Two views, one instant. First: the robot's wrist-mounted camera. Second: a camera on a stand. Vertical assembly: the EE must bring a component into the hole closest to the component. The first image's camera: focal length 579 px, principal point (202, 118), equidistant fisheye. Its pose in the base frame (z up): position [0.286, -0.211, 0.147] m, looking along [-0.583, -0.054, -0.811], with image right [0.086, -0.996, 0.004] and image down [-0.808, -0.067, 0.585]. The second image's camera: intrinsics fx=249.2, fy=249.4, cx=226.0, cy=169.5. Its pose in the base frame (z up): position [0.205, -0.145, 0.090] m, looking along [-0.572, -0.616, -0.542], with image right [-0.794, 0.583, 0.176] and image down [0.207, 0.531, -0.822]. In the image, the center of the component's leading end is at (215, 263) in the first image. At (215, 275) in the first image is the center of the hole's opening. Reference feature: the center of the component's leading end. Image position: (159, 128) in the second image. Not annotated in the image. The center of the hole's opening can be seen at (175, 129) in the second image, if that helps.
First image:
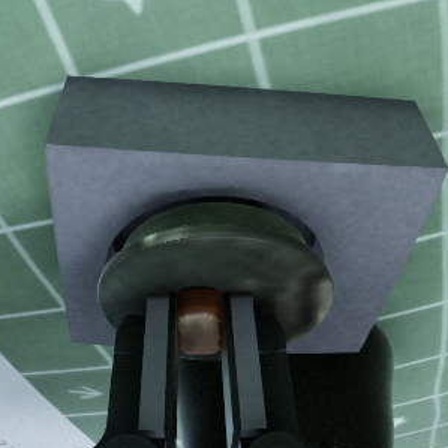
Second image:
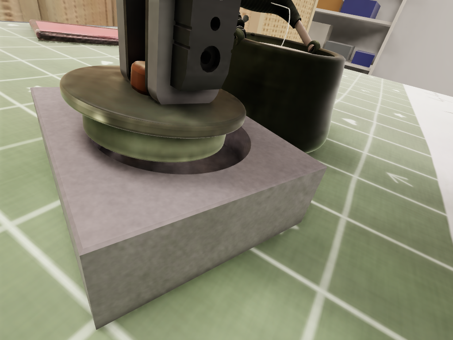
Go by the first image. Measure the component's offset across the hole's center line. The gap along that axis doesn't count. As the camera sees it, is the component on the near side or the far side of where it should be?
the near side

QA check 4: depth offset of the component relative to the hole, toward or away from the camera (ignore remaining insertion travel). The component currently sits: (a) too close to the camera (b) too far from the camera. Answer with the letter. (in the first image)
a

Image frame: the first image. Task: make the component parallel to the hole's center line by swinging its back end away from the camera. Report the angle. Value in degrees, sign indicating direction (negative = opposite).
-3.8

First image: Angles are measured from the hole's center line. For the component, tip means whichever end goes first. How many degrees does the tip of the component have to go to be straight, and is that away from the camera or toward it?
3.8°, away from the camera

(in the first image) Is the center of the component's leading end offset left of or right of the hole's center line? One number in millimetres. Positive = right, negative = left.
0.1

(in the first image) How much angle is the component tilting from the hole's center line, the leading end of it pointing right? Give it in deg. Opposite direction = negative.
0.2

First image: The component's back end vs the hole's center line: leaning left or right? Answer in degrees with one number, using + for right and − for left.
-0.2
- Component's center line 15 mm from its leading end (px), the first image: (216, 311)
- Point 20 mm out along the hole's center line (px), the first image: (216, 335)
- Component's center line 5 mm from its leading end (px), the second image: (160, 115)
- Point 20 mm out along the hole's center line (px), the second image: (179, 77)
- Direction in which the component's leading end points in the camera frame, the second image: [-0.23, 0.84, 0.50]
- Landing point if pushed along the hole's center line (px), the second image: (159, 132)
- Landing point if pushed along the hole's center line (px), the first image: (215, 257)

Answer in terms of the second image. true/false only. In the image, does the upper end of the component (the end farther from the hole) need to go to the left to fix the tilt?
true

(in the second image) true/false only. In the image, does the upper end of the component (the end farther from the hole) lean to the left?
false
